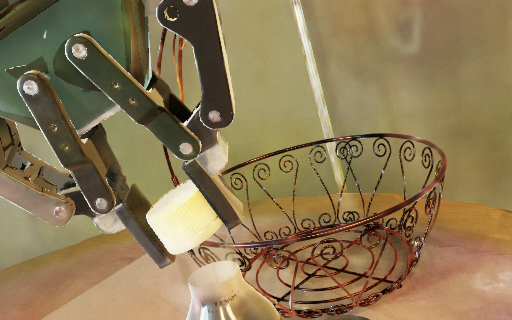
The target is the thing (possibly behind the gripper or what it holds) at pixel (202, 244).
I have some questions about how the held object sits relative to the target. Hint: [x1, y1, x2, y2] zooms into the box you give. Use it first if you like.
[120, 170, 250, 300]
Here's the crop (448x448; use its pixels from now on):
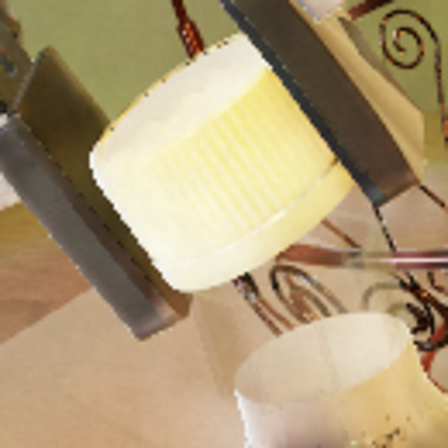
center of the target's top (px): x=283, y=255
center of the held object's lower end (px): x=267, y=209
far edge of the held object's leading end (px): x=255, y=171
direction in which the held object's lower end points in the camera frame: [0.52, 0.81, 0.28]
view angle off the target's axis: 68.9°
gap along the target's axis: 6 mm
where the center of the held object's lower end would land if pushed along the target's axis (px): x=279, y=247
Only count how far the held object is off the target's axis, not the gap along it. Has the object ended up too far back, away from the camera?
Yes
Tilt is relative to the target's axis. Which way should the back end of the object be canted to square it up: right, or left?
It should be canted right.
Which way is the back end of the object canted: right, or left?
It's canted left.
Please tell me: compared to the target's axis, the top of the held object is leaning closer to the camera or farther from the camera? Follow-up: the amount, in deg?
closer, 0.2°
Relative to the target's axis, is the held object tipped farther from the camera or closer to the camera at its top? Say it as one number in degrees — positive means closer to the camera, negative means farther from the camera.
0.2
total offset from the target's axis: 4 mm
